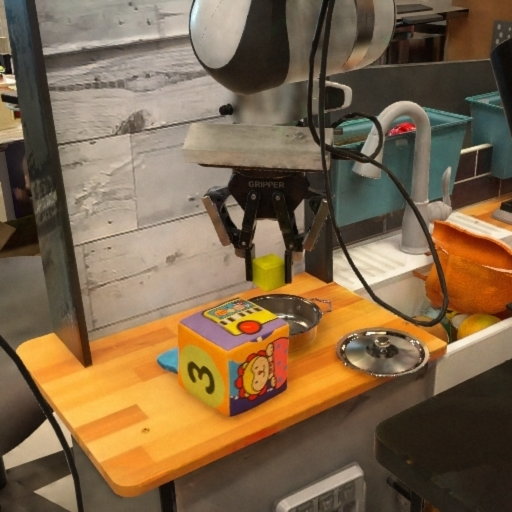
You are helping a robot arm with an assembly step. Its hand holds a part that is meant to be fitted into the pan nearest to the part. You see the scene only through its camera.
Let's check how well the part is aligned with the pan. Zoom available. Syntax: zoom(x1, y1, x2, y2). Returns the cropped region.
zoom(180, 200, 340, 360)
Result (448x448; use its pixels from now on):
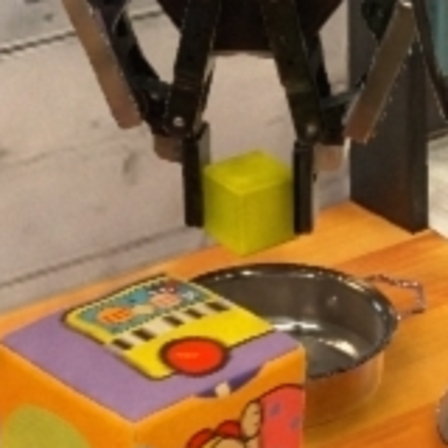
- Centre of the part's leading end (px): [251, 236]
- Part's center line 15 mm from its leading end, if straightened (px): [250, 201]
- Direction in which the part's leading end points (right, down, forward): [0.03, 0.91, 0.42]

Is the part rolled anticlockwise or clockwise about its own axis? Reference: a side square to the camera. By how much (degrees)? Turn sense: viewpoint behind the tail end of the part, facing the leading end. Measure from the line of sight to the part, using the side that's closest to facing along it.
Anticlockwise, 33.4°

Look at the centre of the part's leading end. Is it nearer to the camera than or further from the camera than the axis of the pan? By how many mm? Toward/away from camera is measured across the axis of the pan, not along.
Unclear from this view: somewhere between 12 mm nearer and 2 mm nearer. I'd look again from closer, or from another side.
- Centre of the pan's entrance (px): [272, 318]

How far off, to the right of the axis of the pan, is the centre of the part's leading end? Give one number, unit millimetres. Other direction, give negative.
-8

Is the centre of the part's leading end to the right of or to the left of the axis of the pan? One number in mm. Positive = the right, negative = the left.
-8
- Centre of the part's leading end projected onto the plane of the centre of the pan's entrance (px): [253, 324]
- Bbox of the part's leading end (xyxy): [201, 212, 302, 260]
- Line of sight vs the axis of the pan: 61.6°
